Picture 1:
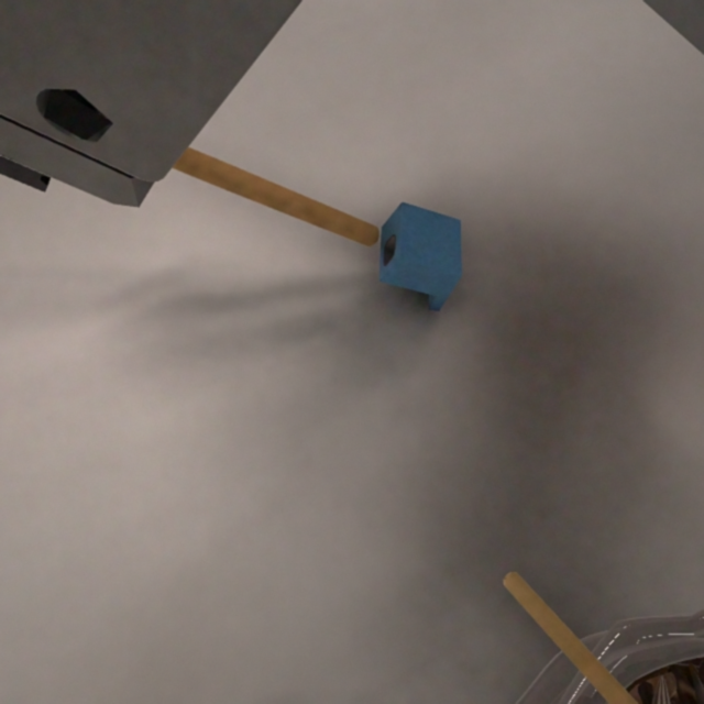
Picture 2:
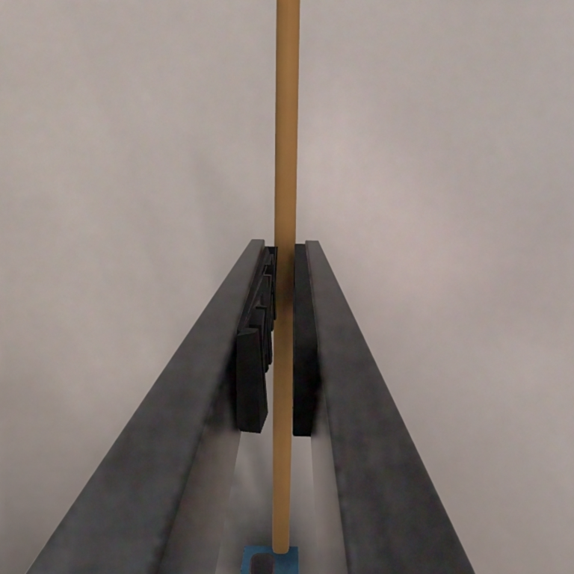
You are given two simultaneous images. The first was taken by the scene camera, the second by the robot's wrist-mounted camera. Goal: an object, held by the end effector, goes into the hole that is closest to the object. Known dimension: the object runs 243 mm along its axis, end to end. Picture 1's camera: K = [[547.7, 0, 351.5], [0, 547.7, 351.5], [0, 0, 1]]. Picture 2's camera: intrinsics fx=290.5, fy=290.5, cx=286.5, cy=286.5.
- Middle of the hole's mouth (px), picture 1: x=389, y=250
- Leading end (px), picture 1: x=375, y=237
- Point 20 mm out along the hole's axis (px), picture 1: x=337, y=235
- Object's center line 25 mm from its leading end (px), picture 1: x=315, y=213
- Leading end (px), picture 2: x=280, y=545
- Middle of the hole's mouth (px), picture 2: x=262, y=566
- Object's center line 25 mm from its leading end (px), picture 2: x=281, y=502
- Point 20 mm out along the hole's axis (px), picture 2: x=261, y=523
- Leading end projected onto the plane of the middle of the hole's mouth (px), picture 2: x=280, y=552
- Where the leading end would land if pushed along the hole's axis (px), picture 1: x=383, y=240
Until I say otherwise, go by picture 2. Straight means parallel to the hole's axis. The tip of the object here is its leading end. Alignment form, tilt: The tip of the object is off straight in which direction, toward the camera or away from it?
The tip is off straight by 9° away from the camera.
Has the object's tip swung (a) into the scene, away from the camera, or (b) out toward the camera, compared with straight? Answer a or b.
a
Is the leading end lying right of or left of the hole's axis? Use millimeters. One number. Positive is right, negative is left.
+7.8
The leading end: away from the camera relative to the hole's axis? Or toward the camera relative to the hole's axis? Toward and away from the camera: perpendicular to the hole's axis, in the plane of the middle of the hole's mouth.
Away
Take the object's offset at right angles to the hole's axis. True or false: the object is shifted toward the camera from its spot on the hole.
False
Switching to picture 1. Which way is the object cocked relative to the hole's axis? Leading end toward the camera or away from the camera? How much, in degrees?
Away, 7°
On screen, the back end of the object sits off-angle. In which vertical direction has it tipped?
Up
